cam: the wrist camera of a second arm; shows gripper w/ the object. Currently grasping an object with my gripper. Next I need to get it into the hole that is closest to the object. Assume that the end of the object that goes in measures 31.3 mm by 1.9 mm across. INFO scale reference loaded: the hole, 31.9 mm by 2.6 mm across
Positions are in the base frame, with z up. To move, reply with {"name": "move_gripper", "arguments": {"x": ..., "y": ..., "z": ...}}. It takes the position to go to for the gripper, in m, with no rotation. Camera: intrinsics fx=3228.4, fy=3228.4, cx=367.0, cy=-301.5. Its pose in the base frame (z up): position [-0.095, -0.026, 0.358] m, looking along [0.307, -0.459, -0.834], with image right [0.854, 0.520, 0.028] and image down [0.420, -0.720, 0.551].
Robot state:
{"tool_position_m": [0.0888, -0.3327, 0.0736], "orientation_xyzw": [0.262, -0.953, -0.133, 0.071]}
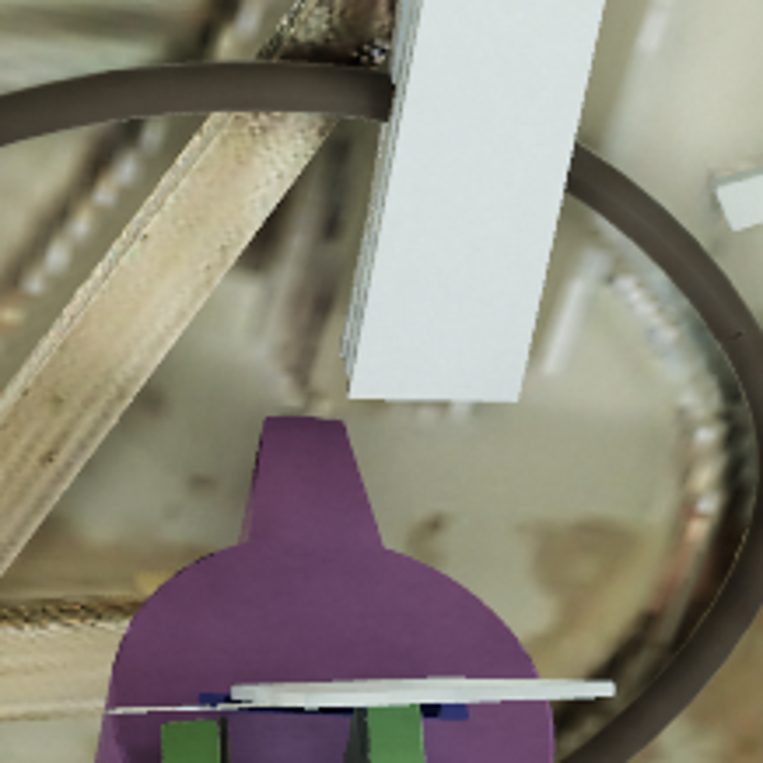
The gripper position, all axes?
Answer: [0.0888, -0.3327, 0.0736]
